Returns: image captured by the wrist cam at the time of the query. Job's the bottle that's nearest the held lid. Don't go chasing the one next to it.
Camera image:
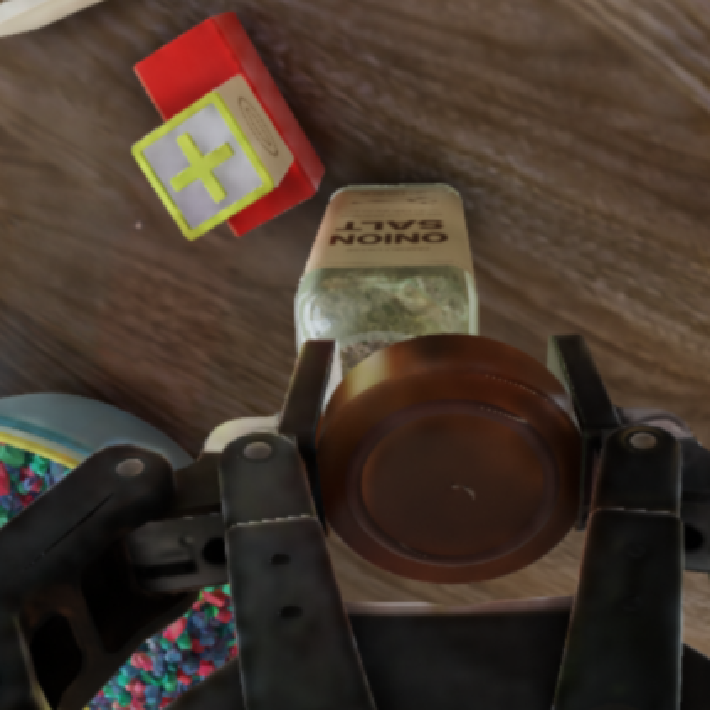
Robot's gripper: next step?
Move the held lid 12.6 mm left and 12.3 mm to the far side. Then slide it straight on.
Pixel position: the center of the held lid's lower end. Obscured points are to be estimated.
[450, 447]
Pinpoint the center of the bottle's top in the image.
[384, 410]
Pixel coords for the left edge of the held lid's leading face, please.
[319, 444]
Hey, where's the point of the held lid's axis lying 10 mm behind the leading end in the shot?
[452, 481]
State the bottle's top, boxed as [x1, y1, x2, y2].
[296, 331, 475, 481]
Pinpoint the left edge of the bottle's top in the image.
[294, 407]
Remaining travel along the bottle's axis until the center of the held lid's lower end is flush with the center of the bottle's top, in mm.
31.7 mm
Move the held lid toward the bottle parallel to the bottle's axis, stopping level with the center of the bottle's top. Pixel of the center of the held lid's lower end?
[445, 361]
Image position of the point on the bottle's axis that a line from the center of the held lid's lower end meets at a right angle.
[378, 501]
